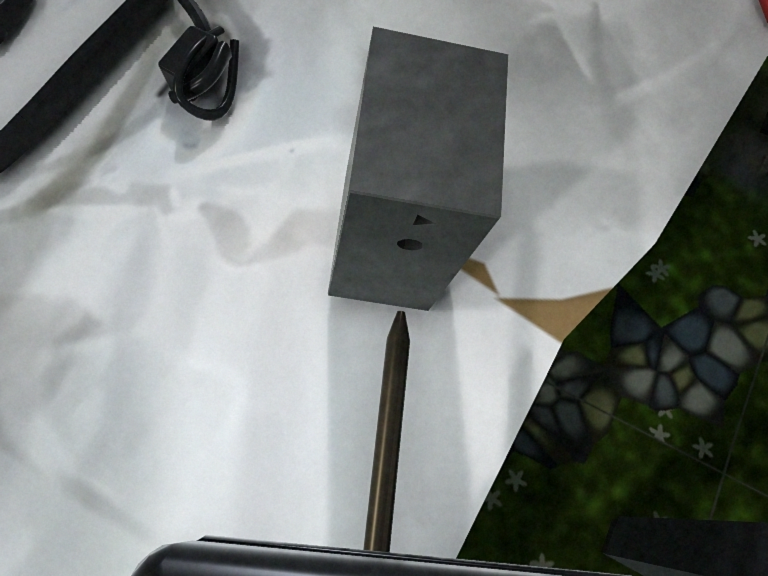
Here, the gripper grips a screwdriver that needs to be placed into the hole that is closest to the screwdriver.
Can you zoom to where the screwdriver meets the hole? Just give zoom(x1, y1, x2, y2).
zoom(270, 210, 500, 440)
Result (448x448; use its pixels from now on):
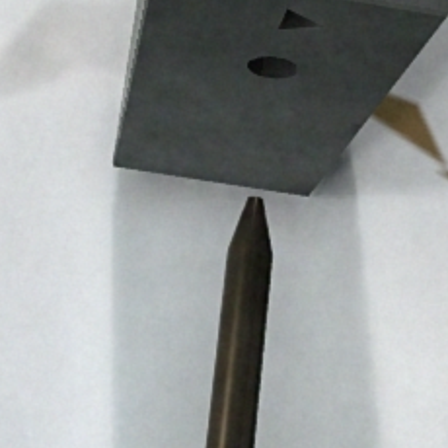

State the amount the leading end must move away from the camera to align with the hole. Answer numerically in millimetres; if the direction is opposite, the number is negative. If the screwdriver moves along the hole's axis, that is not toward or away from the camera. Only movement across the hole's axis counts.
-2.2

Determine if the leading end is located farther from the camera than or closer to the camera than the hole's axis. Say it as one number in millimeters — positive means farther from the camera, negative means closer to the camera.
2.2

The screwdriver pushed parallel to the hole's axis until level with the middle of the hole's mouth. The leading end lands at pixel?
(268, 74)

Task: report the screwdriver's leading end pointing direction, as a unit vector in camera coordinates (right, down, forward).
[0.11, -0.95, 0.30]

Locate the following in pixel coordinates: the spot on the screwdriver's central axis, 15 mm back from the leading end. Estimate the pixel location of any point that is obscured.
(243, 318)

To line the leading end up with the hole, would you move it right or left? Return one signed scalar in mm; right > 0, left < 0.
0.5

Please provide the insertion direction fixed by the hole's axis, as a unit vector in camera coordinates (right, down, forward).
[0.11, -0.93, 0.35]

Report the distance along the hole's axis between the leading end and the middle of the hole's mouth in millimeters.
16.9 mm

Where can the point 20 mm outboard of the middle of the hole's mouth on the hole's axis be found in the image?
(257, 217)

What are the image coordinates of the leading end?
(255, 198)
